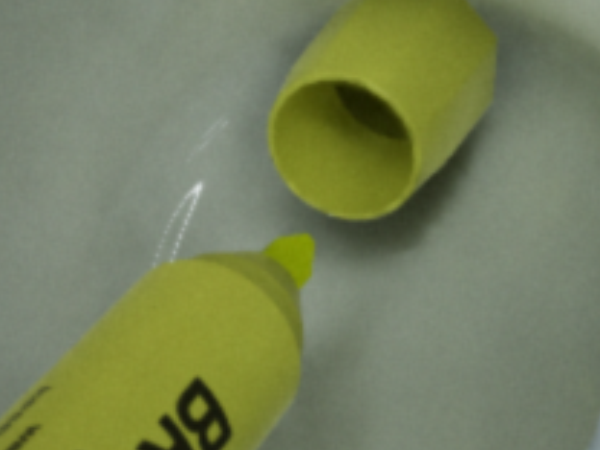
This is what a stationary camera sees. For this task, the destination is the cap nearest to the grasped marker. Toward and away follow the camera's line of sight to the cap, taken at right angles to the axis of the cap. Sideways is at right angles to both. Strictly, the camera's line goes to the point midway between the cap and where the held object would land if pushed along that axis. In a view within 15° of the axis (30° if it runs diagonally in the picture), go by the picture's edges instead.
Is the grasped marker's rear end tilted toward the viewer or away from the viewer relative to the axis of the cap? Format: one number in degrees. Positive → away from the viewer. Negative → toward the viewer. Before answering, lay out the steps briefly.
If it were straight, the grasped marker would be seen about 37° from end-on
It's seen about 39° from end-on
Its rear end leans 39 - 37 = 2° away from the viewer, so its leading end points toward the viewer
Answer: 2

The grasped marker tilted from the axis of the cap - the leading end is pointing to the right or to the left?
Right

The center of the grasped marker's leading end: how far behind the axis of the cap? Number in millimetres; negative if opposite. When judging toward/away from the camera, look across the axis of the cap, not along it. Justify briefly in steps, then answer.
Leading end at (297, 247), cap at (342, 147)
Gap along the axis ≈ 21.2 mm
Pushed straight in, it lands at (376, 142)
Its miss has a component of 25.3 px toward the viewer
Scale that way ≈ 8.6 px/mm
Offset = 25.3 / 8.6 = 2.9 mm
Answer: -2.9
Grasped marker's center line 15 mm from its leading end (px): (220, 336)
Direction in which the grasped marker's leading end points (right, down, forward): [0.40, -0.39, 0.83]
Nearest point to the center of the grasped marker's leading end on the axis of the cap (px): (260, 253)
